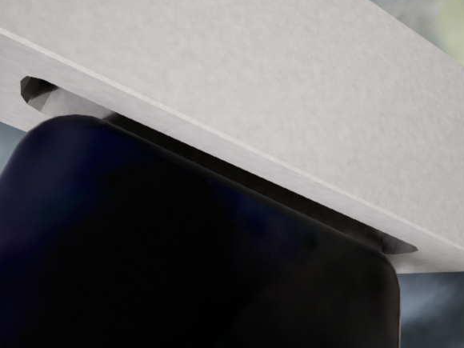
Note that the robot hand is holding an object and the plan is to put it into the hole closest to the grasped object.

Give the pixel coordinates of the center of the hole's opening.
(245, 185)
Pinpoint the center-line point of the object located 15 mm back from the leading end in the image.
(236, 275)
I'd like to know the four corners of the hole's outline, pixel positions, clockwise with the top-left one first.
(19, 69), (426, 251), (380, 255), (21, 104)
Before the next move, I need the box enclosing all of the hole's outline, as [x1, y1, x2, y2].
[19, 69, 426, 255]
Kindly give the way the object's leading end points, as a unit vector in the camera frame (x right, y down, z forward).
[0.19, -0.86, 0.47]
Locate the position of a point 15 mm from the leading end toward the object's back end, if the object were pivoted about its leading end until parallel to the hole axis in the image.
(232, 275)
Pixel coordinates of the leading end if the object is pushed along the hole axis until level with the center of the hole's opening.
(255, 189)
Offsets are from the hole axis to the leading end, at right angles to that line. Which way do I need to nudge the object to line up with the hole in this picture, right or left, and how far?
Left, 2 mm
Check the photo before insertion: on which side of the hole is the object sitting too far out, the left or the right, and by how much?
The right, 2 mm
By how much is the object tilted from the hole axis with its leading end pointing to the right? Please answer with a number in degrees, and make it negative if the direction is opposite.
-3
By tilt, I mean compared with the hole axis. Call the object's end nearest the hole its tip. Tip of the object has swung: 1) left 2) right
1
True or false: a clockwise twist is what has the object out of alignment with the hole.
True
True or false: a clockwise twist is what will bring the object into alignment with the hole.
False
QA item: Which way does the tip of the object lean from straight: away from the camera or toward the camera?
The tip leans 4° away from the camera.
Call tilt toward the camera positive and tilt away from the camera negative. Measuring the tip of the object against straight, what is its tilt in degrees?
-4°
